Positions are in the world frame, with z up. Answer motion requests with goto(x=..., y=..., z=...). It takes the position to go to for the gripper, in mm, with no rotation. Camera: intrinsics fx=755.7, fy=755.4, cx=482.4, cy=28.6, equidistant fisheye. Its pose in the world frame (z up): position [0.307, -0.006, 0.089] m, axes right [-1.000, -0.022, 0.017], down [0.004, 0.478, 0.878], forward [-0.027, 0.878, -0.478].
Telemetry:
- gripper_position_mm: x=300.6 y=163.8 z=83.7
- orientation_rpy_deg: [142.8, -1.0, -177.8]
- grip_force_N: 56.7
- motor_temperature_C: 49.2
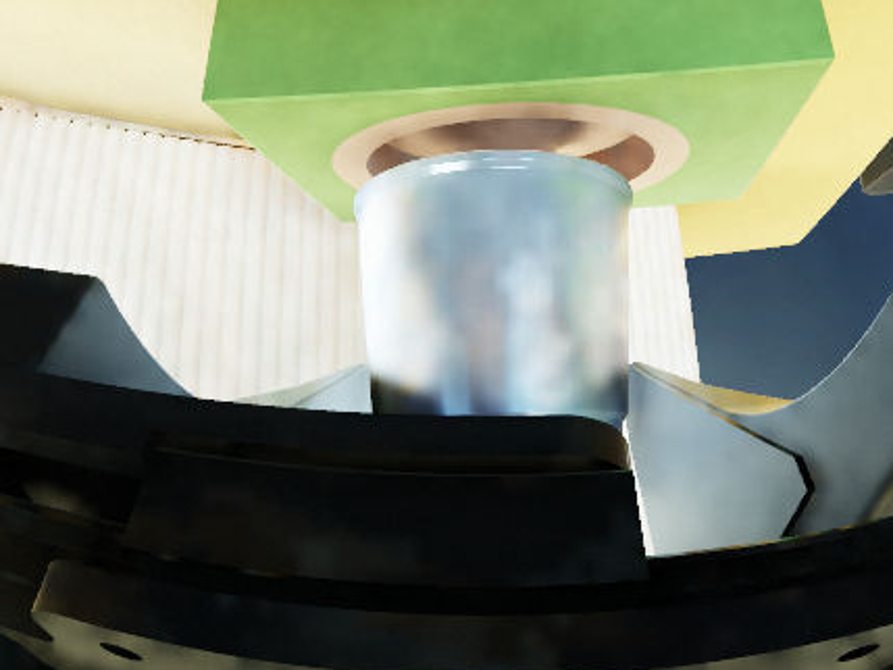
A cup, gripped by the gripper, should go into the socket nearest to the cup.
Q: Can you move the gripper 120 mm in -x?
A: goto(x=180.6, y=163.8, z=83.7)

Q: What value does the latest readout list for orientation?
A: [142.8, -1.0, -177.8]
